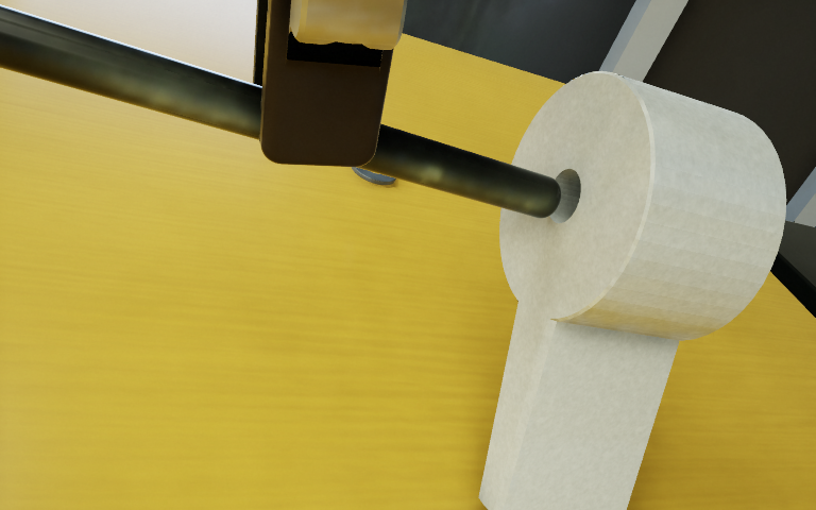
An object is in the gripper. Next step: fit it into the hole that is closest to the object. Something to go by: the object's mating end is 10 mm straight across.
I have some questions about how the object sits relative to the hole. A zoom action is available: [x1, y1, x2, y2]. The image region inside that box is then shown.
[430, 120, 620, 310]
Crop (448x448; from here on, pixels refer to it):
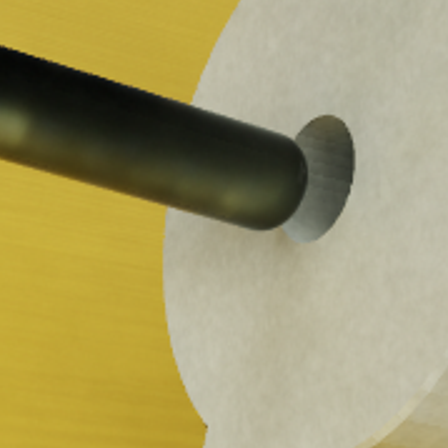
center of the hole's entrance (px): (314, 178)
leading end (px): (288, 188)
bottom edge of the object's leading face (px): (275, 233)
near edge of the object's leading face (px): (315, 195)
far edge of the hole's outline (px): (280, 171)
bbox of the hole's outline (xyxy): [276, 115, 355, 243]
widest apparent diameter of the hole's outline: 132 px
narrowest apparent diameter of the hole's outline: 73 px
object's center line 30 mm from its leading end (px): (30, 112)
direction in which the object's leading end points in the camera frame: [0.88, 0.20, 0.43]
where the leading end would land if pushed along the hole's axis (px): (307, 193)
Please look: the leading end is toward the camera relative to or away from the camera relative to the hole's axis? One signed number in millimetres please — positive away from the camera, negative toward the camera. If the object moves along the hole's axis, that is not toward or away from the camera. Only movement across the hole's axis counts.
0.6
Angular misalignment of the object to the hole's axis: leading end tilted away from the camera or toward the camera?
away
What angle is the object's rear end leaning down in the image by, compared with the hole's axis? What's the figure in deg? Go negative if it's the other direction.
-3
